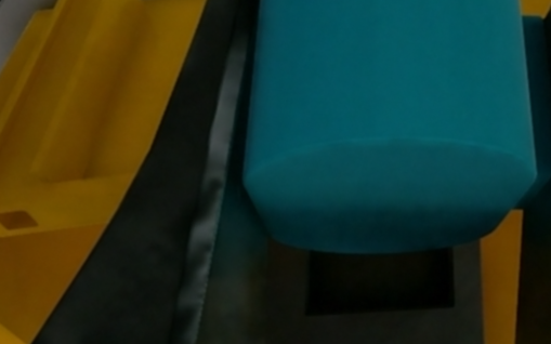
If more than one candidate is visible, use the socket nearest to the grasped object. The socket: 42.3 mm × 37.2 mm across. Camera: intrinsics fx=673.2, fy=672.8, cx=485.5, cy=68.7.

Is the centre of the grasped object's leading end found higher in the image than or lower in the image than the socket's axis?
Higher
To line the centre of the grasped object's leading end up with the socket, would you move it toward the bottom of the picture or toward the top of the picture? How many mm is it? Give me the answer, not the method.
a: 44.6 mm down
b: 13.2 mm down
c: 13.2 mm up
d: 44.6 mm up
b
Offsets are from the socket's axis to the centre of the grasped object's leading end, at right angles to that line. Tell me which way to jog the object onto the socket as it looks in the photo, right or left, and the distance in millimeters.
Right, 1.2 millimeters
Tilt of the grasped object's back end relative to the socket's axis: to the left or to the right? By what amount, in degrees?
0 degrees
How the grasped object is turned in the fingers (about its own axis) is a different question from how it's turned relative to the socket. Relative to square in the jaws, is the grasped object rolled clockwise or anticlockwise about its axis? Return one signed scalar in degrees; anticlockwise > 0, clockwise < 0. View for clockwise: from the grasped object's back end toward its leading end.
1
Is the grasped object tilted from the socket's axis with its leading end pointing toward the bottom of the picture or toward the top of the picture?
Down
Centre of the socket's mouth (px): (380, 244)
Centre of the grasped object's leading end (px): (382, 174)
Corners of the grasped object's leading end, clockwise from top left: (347, 102), (418, 103), (421, 252), (342, 255)
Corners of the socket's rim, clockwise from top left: (307, 182), (450, 178), (454, 307), (304, 316)
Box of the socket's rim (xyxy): [304, 178, 454, 316]
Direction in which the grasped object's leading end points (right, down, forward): [-0.17, 0.44, 0.88]
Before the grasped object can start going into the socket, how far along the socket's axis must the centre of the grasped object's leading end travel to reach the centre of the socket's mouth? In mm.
Can't tell exactly when looking along the axis: about 50 to 72 mm. A look from the side would settle it.
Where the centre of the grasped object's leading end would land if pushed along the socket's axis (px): (378, 198)
